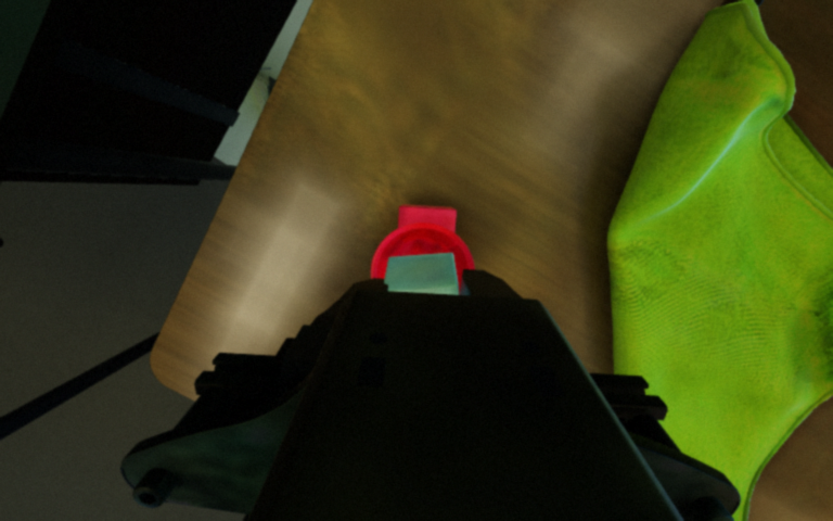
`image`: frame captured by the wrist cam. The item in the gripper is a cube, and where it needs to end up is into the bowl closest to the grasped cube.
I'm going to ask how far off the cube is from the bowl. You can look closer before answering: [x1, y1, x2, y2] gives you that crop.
[340, 170, 520, 350]
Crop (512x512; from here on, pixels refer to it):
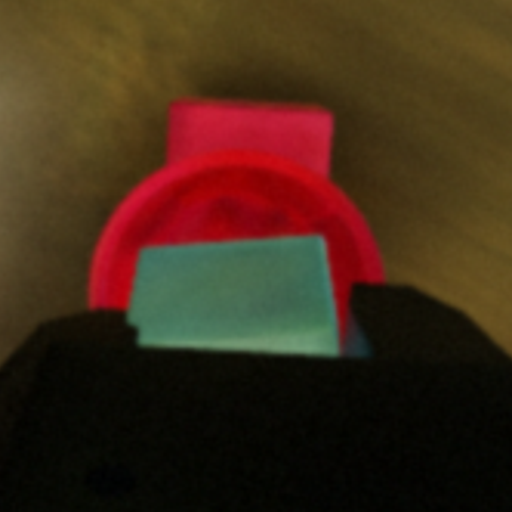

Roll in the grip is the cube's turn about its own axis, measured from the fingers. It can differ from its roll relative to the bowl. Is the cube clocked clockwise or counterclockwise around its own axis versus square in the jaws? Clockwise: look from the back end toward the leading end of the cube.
counterclockwise

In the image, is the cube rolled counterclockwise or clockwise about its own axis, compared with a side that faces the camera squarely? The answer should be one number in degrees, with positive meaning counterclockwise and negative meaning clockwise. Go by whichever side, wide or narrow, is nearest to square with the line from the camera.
5

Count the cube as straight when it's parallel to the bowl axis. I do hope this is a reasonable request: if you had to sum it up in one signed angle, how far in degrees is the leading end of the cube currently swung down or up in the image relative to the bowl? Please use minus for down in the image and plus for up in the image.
+17°

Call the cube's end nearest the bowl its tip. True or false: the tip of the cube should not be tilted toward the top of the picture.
True

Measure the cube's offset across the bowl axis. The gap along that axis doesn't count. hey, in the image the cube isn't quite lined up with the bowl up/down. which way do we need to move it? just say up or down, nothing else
down

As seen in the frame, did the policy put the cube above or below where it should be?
Above
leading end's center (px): (238, 319)
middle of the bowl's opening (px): (236, 299)
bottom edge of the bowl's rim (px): (236, 426)
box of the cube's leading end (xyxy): [138, 230, 331, 401]
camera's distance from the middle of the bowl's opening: 16.2 cm
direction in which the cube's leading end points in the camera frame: [0.02, -0.46, 0.89]
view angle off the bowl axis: 13 degrees
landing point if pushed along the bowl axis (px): (237, 272)
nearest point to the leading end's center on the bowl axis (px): (237, 352)
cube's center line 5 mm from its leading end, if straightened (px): (238, 330)
